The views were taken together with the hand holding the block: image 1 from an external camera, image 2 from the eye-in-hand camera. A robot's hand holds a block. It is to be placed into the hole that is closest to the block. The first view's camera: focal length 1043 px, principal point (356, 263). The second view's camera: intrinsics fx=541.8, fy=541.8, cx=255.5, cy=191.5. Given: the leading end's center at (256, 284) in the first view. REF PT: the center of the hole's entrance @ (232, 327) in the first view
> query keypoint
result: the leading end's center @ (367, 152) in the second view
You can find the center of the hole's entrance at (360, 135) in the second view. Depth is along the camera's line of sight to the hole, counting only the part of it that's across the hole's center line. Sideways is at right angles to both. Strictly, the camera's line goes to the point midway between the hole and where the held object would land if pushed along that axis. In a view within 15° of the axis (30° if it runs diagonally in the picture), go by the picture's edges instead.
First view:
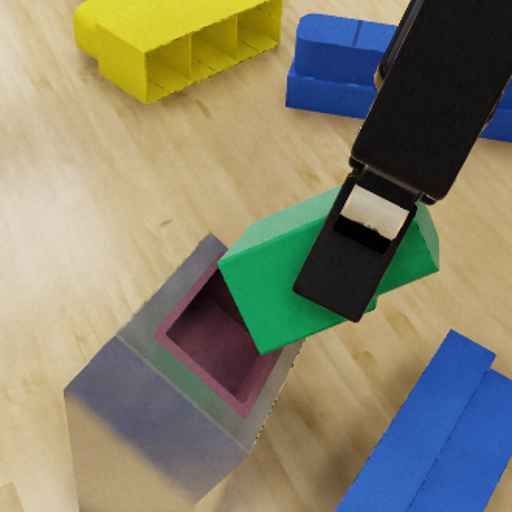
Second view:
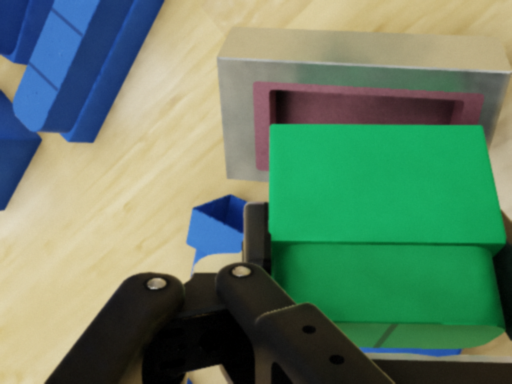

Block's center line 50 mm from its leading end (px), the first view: (397, 225)
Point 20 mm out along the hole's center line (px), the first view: (271, 288)
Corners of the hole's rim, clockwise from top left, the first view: (223, 261), (289, 321), (243, 405), (164, 334)
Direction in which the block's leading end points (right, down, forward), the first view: [-0.91, 0.38, 0.16]
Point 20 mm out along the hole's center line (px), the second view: (358, 169)
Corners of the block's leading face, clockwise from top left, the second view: (269, 123), (484, 124), (452, 177), (269, 175)
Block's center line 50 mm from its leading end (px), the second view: (381, 305)
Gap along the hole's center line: 16.2 mm
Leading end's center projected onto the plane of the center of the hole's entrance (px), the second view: (368, 125)
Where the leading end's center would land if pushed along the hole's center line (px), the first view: (224, 315)
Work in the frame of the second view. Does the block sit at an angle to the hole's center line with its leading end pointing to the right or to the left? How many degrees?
Left, 6 degrees
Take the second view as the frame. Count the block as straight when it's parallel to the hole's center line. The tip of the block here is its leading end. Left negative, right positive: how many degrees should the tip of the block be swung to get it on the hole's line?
6°
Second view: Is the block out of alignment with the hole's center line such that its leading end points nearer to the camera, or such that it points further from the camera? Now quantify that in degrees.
Nearer, 23 degrees
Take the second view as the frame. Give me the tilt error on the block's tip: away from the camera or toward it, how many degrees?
Toward the camera, 23°
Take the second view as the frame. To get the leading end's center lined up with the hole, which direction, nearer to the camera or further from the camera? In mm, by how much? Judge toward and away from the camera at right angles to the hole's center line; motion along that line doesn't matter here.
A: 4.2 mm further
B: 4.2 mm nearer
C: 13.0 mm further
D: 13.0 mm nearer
A
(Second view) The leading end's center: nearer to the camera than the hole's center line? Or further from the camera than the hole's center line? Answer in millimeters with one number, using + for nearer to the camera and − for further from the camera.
4.2
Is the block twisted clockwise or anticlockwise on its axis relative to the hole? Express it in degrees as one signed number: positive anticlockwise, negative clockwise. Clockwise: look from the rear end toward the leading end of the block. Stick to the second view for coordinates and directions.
-3
